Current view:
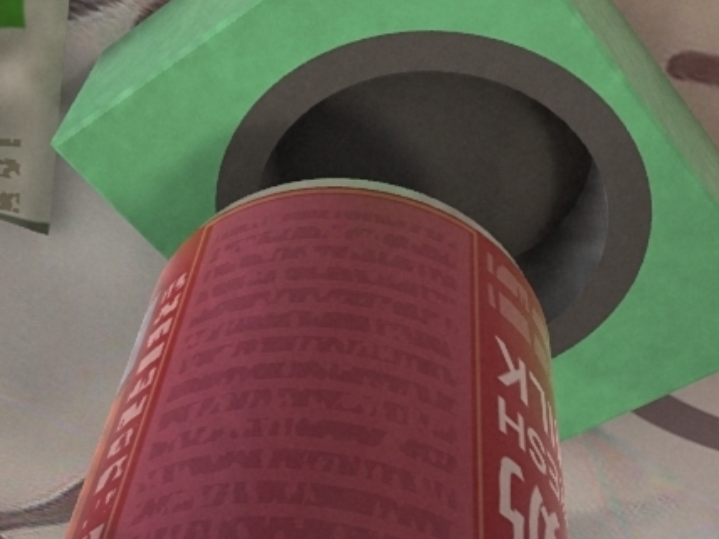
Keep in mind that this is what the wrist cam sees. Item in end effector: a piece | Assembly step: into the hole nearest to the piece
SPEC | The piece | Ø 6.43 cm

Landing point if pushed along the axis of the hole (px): (362, 217)
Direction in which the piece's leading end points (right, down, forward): [0.10, -0.51, 0.85]
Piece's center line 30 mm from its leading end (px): (329, 478)
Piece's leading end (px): (347, 337)
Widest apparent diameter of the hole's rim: 352 px
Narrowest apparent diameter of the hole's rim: 284 px
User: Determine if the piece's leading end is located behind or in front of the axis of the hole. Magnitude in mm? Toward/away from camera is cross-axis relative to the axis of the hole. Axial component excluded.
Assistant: In front, 0.6 mm
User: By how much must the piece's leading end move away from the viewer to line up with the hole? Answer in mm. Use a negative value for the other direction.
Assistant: 0.6
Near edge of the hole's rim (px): (443, 71)
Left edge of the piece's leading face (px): (160, 320)
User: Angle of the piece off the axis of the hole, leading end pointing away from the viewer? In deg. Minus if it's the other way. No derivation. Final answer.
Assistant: 1
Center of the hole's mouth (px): (429, 225)
